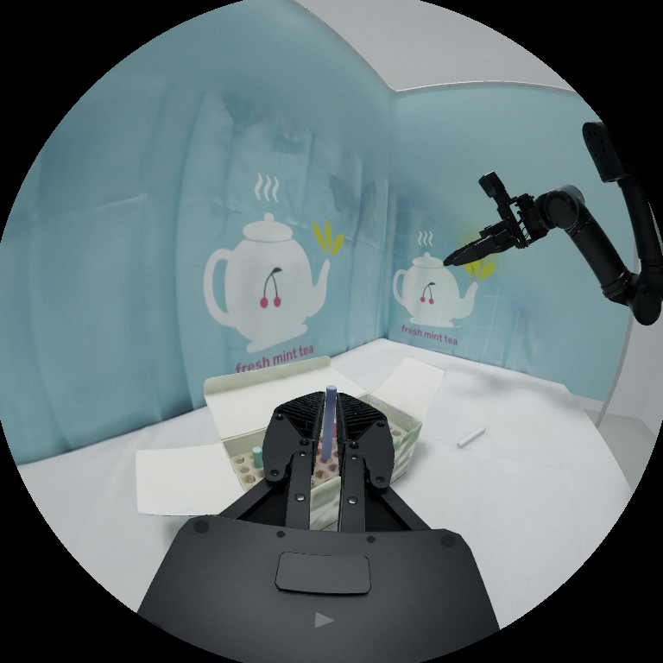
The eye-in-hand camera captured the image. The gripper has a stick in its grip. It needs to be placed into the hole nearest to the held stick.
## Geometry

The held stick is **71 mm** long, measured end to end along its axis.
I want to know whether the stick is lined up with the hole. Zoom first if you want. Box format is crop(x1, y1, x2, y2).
crop(270, 420, 370, 520)
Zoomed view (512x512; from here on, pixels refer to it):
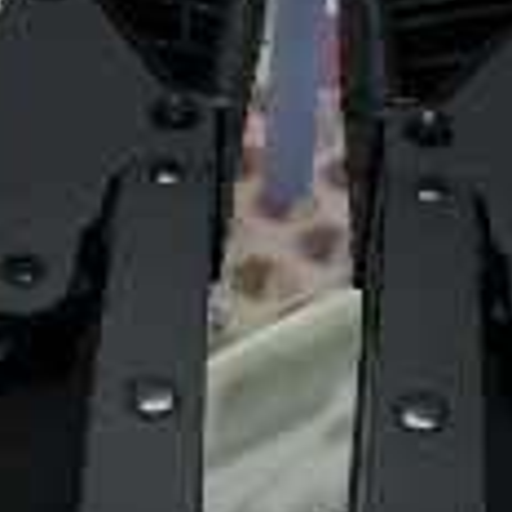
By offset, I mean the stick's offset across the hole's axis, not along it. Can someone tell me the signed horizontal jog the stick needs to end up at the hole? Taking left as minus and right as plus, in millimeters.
+2 mm
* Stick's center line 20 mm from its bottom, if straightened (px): (291,101)
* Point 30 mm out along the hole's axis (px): (304,75)
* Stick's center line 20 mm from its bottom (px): (292,99)
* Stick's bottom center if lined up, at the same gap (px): (295,196)
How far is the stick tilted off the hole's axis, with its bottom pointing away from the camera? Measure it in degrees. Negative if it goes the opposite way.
-2
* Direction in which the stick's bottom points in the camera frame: [-0.07, 0.97, 0.22]
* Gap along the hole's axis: 2 mm
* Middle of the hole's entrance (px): (294,204)
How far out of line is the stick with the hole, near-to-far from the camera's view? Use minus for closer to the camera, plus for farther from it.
+3 mm
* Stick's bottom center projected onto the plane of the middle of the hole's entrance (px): (285,193)
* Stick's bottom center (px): (285,185)
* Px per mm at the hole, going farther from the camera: 4.0
